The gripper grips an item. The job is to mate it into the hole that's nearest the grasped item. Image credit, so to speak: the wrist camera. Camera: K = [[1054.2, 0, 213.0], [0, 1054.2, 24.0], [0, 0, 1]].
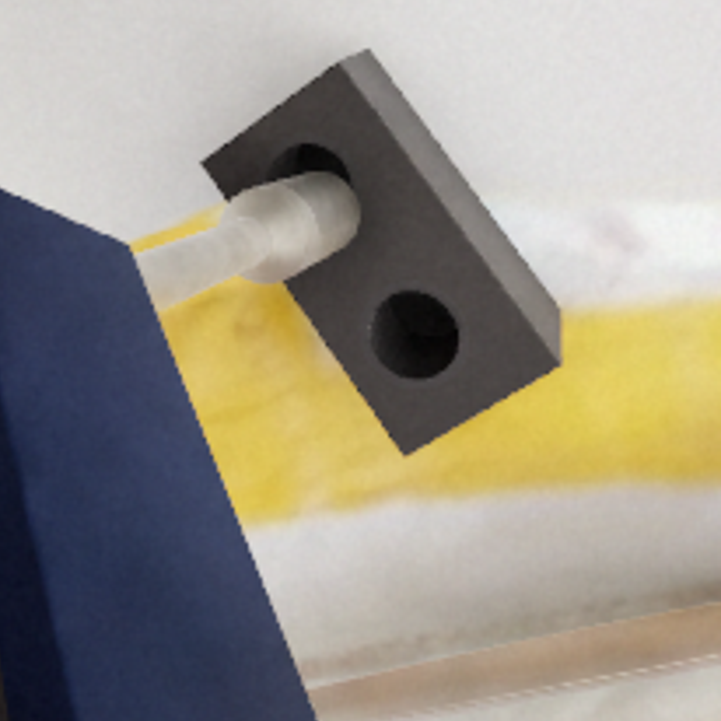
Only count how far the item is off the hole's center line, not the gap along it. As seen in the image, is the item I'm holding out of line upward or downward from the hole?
downward
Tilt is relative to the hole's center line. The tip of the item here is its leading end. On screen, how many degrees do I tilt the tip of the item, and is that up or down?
5°, up
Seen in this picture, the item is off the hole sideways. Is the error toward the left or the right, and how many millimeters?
Toward the right, 3.3 mm
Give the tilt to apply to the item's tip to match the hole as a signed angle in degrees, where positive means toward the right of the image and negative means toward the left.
-5°
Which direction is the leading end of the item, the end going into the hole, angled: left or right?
right
